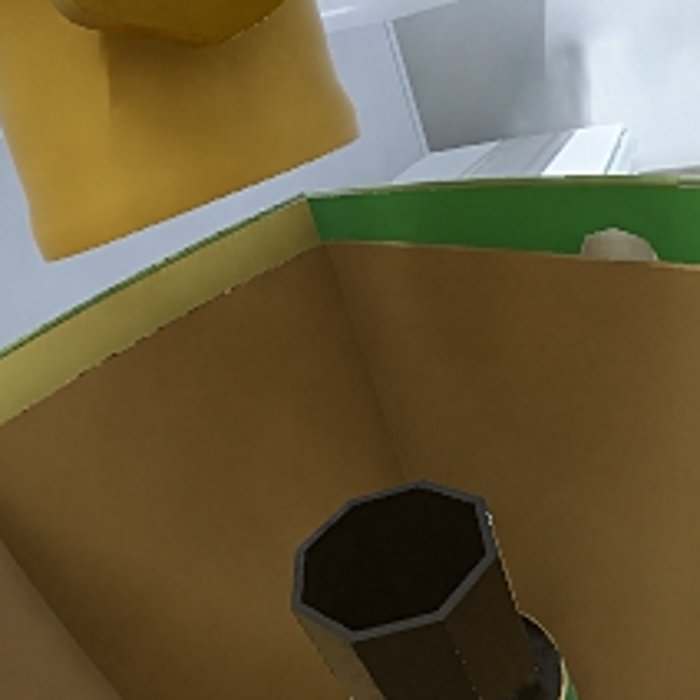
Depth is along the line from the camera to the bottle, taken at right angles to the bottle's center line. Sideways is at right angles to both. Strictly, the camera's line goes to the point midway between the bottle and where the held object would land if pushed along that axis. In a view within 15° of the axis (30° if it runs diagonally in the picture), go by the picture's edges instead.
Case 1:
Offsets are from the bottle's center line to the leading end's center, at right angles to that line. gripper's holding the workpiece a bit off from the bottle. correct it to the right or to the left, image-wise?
to the right
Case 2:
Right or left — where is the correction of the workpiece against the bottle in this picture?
Right
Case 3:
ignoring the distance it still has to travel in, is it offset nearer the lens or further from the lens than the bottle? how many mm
further from the lens, 3.8 mm
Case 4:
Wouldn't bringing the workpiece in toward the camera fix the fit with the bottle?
Yes
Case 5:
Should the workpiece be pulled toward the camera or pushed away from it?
pulled
